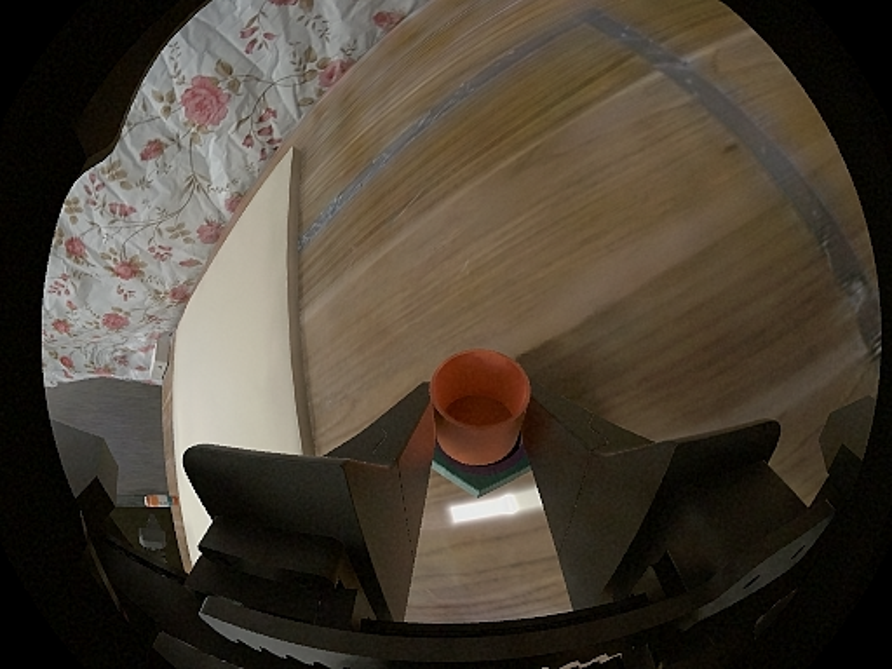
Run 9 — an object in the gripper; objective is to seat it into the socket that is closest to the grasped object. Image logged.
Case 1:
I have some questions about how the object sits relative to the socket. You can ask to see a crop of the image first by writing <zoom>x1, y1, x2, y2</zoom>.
<zoom>370, 340, 550, 520</zoom>
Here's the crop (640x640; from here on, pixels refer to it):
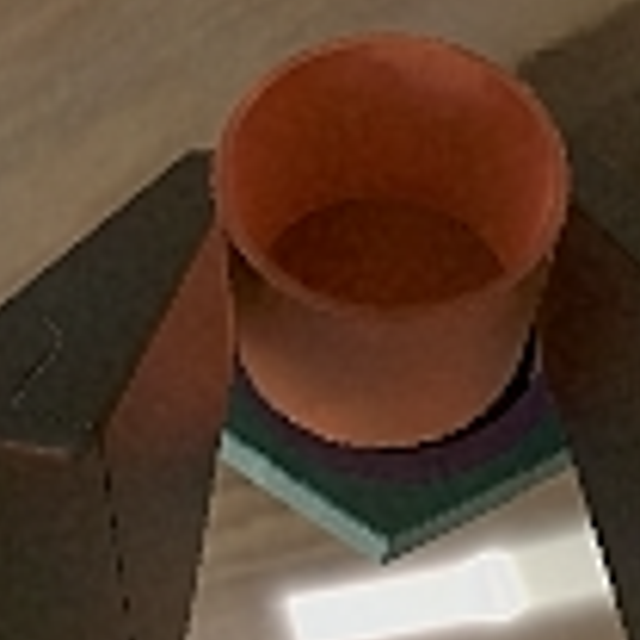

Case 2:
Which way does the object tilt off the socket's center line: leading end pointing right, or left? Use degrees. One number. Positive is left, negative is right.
0

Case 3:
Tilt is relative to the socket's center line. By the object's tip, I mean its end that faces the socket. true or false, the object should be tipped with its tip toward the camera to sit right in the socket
false

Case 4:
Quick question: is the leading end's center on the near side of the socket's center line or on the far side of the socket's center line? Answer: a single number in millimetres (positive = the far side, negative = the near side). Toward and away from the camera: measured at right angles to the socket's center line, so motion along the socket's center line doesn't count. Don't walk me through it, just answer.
-4.3
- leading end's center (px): (379, 317)
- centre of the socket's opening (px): (402, 300)
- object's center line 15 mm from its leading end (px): (386, 233)
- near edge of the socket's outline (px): (389, 451)
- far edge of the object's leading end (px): (390, 196)
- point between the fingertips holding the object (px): (357, 200)
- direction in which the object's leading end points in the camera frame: [0.03, 0.70, 0.71]
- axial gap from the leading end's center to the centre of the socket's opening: 7.1 mm
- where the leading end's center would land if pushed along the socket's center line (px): (378, 338)
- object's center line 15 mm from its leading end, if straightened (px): (382, 264)
